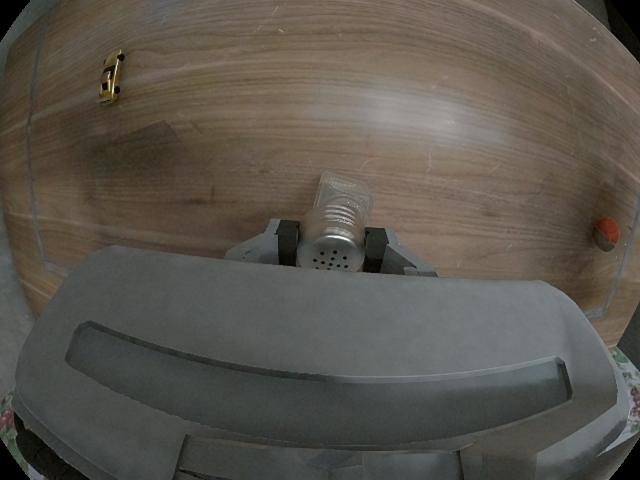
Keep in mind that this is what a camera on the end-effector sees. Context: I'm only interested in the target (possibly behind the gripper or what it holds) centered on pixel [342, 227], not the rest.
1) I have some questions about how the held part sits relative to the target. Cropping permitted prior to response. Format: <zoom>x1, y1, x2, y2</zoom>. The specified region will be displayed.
<zoom>250, 150, 390, 290</zoom>
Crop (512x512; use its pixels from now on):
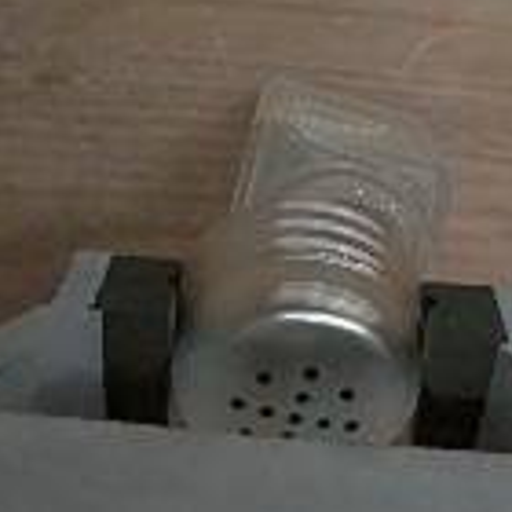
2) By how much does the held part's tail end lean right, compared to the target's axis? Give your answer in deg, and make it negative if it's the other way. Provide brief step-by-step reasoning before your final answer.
Leading end at [299, 298]
20 mm back along its center line: [295, 403]
If it were straight, that would be at [297, 350]
The difference has a component of 3.3 px left
At about 8.43 px/mm, that's 3.3 / 8.43 = 0.4 mm
Its tail end leans asin(0.4 / 20) = 1° that way, so its leading end points right
Answer: -1
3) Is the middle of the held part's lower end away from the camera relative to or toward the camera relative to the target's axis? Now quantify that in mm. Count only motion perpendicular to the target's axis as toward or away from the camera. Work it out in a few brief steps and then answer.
Leading end at [299, 298], target at [336, 283]
Gap along the axis ≈ 9.3 mm
Pushed straight on, it lands at [300, 279]
Its miss has a component of 4.9 px toward the camera
Scale that way ≈ 6.58 px/mm
Offset = 4.9 / 6.58 = 0.7 mm
Answer: Toward, 0.7 mm
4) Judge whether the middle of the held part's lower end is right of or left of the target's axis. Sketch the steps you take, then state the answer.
Leading end at [299, 298], target at [336, 283]
Gap along the axis ≈ 9.3 mm
Pushed straight on, it lands at [300, 279]
Its miss has a component of 36.8 px left
Scale that way ≈ 6.85 px/mm
Offset = 36.8 / 6.85 = 5.4 mm
Answer: Left
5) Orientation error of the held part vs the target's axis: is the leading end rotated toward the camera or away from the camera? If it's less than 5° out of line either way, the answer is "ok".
Toward
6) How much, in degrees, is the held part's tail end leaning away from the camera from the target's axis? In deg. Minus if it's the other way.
22
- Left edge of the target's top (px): [233, 286]
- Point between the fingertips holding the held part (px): [298, 308]
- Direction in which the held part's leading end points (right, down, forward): [0.06, -0.66, 0.75]
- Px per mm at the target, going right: 6.8
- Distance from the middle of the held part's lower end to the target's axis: 5.4 mm
